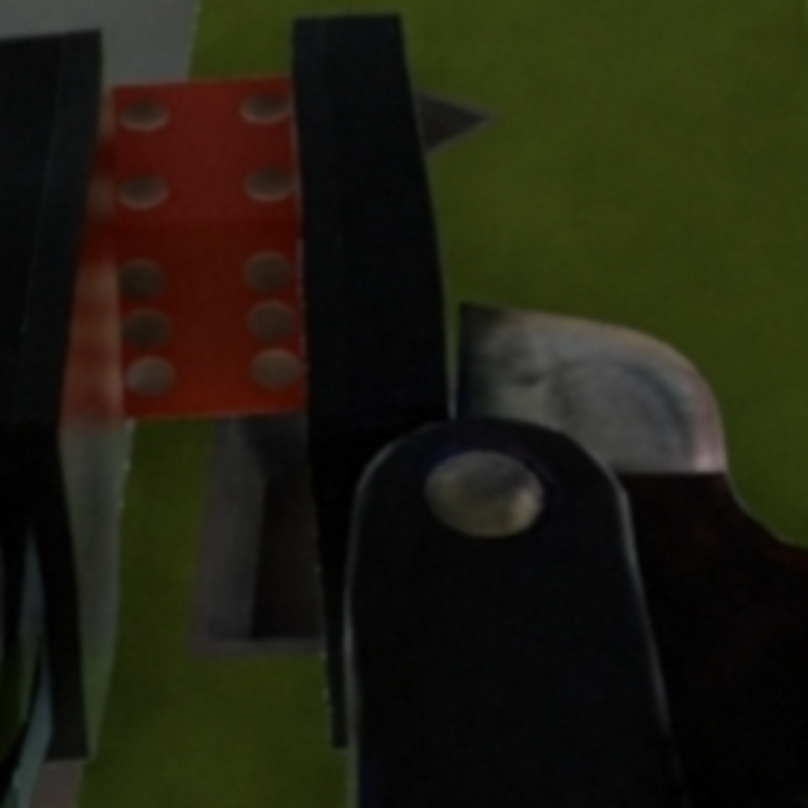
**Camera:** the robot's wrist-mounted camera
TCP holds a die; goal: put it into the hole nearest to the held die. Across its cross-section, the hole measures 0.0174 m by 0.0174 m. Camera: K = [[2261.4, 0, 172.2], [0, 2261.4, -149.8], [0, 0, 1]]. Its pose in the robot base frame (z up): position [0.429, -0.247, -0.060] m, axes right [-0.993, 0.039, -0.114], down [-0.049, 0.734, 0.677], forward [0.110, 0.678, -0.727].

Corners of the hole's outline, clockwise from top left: (231, 406), (481, 388), (476, 631), (204, 641)
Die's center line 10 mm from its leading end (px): (204, 209)
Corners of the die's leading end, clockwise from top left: (100, 265), (326, 252), (340, 414), (93, 427)
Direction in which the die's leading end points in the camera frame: [0.07, 0.86, 0.50]
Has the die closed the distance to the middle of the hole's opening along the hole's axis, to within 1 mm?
No
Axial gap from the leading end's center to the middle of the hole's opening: 15 mm
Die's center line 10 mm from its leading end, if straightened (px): (168, 237)
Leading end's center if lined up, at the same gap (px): (285, 376)
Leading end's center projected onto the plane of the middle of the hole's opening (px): (278, 470)
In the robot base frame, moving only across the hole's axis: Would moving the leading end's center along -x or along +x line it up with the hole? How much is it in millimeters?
5 mm -x
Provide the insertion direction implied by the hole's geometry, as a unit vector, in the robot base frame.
[-0.26, 0.97, 0.00]
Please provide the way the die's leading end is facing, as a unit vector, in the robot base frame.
[-0.06, 0.97, 0.22]
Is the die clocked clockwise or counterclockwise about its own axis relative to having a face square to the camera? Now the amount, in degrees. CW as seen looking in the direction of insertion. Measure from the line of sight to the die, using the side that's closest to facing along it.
2° clockwise
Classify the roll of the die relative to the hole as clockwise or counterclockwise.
Counterclockwise
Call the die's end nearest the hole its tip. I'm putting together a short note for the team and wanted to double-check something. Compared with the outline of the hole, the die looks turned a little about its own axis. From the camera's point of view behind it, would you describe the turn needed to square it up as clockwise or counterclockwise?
Clockwise
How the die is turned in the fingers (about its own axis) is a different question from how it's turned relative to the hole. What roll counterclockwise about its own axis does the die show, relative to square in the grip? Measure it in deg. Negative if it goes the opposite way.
1
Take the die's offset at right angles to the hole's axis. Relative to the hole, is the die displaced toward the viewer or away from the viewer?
Away from the viewer
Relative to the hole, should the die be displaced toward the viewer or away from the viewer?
Toward the viewer
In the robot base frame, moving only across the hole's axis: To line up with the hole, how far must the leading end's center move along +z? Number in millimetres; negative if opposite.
3
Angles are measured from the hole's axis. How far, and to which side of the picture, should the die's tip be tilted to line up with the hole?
15° to the right
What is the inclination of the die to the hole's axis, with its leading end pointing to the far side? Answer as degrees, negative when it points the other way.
-7
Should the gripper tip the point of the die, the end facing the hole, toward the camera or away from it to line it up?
Away from it
